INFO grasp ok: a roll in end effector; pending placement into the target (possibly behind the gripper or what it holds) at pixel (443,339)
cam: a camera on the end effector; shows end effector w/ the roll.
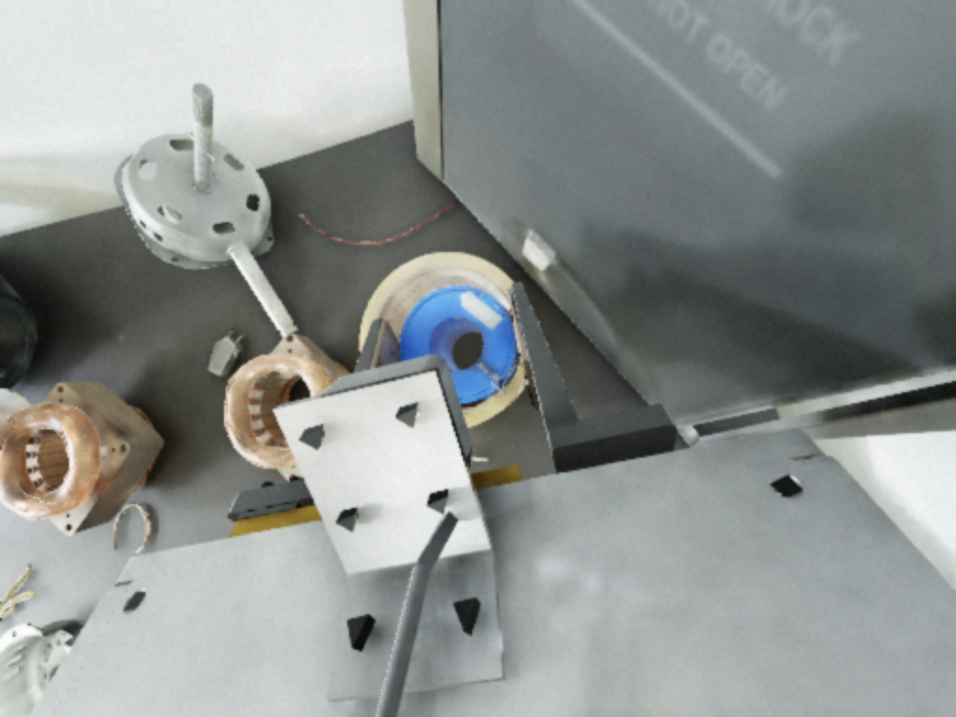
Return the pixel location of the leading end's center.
x=473, y=353

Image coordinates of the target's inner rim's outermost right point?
x=517, y=338

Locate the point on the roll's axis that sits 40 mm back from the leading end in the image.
x=458, y=344

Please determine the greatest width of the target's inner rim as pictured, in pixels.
148 px

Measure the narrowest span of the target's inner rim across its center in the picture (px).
142 px

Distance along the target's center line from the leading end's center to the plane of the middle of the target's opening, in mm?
Can't tell exactly at this size: about 0 to 18 mm. A closer look would help.

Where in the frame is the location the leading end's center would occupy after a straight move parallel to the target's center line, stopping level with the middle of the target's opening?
x=473, y=353

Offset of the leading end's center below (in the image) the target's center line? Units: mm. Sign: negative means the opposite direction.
+7.4

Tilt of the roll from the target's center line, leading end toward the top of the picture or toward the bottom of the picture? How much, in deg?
down, 1 degree

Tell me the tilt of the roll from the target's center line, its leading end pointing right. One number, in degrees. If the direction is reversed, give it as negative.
-1

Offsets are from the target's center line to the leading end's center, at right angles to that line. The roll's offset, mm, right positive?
16.6 mm

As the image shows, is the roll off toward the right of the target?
Yes
